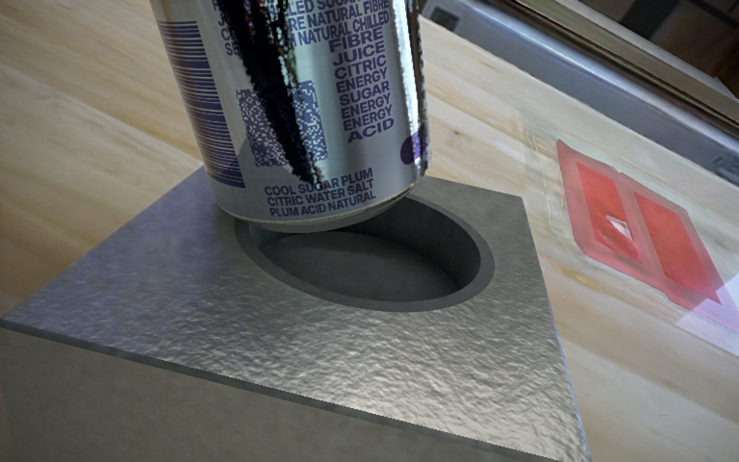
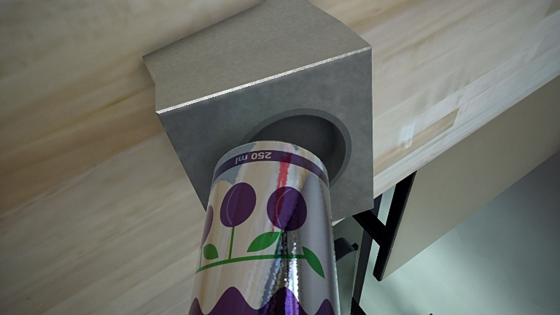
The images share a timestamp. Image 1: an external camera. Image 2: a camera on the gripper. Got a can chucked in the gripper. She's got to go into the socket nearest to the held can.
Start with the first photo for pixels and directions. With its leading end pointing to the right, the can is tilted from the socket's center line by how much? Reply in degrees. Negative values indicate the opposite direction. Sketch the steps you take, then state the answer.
Leading end at x=326, y=186
30 mm back along its center line: x=301, y=65
If it were straight, that would be at x=345, y=64
The difference has a component of 43.0 px to the left
At about 4.55 px/mm, that's 43.0 / 4.55 = 9.5 mm
Its rear end leans asin(9.5 / 30) = 18° that way, so its leading end points to the right
Answer: 18
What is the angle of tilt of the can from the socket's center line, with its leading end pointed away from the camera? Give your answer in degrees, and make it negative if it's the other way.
4
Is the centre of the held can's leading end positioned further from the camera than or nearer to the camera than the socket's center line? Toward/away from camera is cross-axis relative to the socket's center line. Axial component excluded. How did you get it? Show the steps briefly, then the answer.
The first photo: leading end at x=326, y=186, socket at x=367, y=232
The second photo: leading end at x=271, y=172, socket at x=293, y=163
Let g be the gap along the axis, d the offset away from the first photo's camera, and s the offset to the right in the first photo
s ≈ -11.7 mm
In the first photo it looks 9.2 mm out along the axis: 0.89 g + 0.46 d + 0.02 s = 9.2
In the second photo it looks -0.6 mm out along the axis: 0.68 g - 0.73 d + 0.04 s = -0.6
Solving: g = 7.1 mm, d = 6.8 mm
Answer: Further
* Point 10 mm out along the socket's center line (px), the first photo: x=374, y=195
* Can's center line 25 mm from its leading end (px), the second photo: x=269, y=217
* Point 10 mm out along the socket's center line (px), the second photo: x=299, y=175
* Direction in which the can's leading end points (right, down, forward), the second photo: [0.02, -0.74, 0.67]
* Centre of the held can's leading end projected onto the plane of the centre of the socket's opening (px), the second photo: x=267, y=163
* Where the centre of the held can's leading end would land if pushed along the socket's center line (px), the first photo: x=322, y=212
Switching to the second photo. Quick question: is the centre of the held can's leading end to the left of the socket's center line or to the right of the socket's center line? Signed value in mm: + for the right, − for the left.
-11.7
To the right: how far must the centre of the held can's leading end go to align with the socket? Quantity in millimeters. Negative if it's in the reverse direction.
11.7
